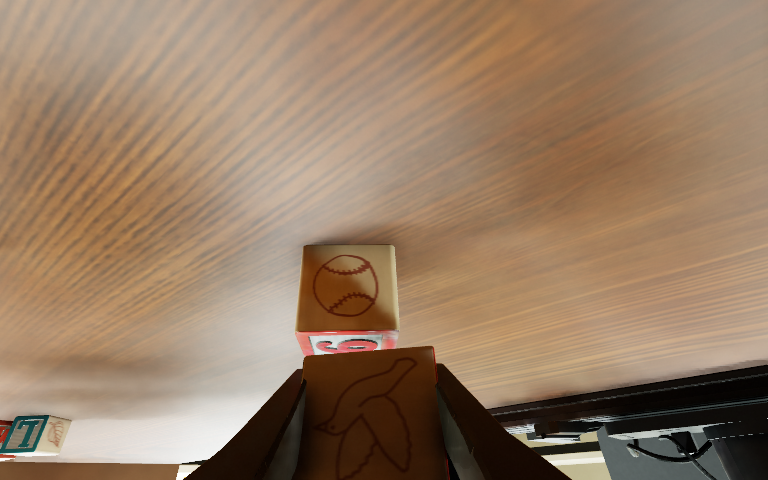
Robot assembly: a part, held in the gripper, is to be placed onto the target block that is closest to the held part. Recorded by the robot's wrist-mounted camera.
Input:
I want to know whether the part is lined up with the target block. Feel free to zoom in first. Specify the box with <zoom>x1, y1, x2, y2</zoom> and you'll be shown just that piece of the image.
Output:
<zoom>230, 150, 560, 480</zoom>
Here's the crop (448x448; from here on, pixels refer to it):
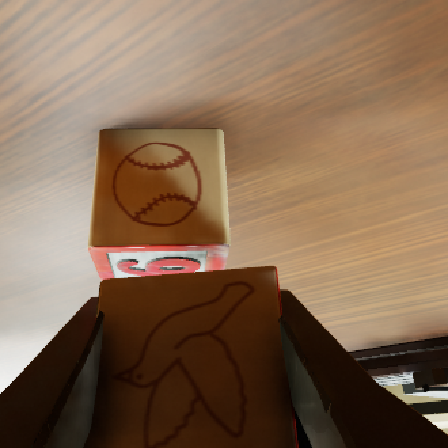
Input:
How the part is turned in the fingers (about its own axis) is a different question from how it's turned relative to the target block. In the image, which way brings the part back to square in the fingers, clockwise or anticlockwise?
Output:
clockwise
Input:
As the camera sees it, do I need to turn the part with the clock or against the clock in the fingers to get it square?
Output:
with
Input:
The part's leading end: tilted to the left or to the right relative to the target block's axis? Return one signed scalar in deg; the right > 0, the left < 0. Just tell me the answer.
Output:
1.0
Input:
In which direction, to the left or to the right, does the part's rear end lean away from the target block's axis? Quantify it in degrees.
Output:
left, 1.0°
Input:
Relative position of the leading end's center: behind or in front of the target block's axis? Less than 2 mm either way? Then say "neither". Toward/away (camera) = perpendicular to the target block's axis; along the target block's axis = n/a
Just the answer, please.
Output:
in front
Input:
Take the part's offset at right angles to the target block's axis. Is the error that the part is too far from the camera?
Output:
No
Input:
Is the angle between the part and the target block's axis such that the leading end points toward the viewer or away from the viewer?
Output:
away
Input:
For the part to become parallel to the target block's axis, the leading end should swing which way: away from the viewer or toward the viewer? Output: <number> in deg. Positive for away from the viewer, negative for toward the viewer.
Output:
-6.8
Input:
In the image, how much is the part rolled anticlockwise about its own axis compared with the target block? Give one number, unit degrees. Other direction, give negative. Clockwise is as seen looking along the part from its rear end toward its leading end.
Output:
10.0
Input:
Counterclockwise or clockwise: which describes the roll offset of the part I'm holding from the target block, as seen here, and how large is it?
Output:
Counterclockwise, 10.0°.
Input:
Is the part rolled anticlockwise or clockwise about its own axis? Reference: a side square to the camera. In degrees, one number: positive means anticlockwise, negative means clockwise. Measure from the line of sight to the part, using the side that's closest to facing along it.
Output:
7.9
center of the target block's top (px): (161, 268)
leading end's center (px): (199, 300)
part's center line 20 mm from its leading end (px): (200, 419)
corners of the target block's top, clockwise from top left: (84, 247), (232, 244), (222, 285), (102, 288)
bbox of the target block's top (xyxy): [84, 244, 232, 288]
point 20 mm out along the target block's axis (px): (160, 363)
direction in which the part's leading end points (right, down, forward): [-0.03, -0.76, 0.65]
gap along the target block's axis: 11 mm
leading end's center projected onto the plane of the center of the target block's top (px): (197, 243)
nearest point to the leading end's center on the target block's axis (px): (160, 320)
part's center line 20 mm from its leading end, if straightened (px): (202, 420)
